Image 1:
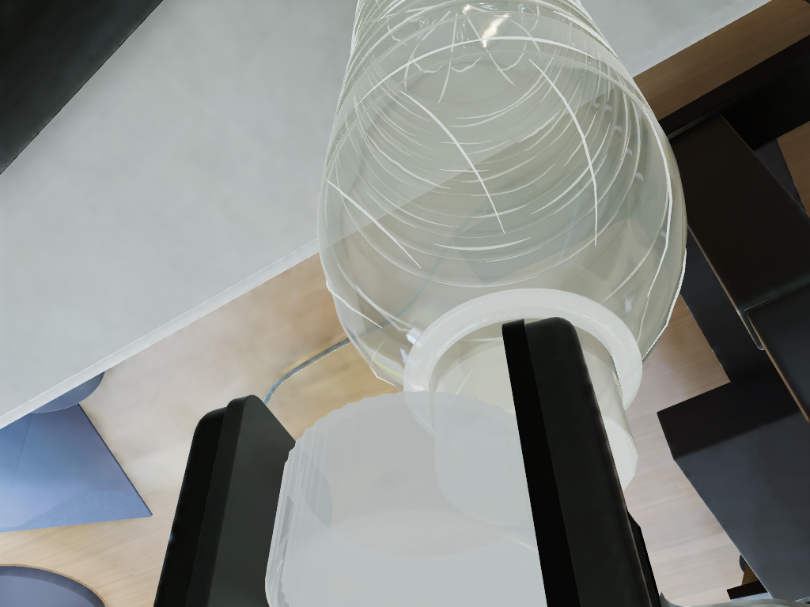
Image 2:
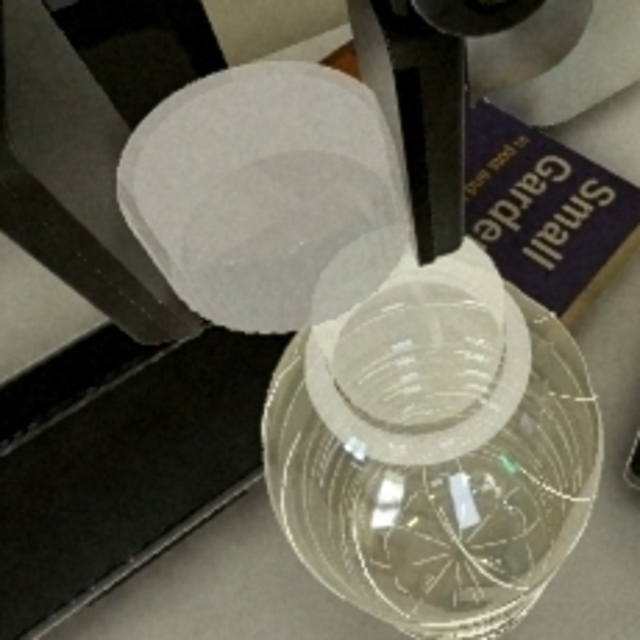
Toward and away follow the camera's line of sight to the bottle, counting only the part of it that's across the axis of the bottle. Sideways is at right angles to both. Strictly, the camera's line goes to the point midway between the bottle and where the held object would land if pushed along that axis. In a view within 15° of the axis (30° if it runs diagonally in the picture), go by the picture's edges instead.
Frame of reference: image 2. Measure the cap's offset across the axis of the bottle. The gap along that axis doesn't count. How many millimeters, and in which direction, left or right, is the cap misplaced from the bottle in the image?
11 mm, left

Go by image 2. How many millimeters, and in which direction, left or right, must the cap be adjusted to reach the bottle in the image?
11 mm, right

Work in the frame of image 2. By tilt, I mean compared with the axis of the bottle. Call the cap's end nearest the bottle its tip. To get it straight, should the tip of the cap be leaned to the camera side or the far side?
Lean it 2° to the far side.

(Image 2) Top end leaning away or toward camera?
away

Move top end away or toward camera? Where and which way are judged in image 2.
toward

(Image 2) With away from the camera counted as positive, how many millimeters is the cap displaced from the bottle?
11 mm

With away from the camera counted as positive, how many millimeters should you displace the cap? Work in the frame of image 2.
-11 mm

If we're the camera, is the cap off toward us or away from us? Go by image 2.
away from us
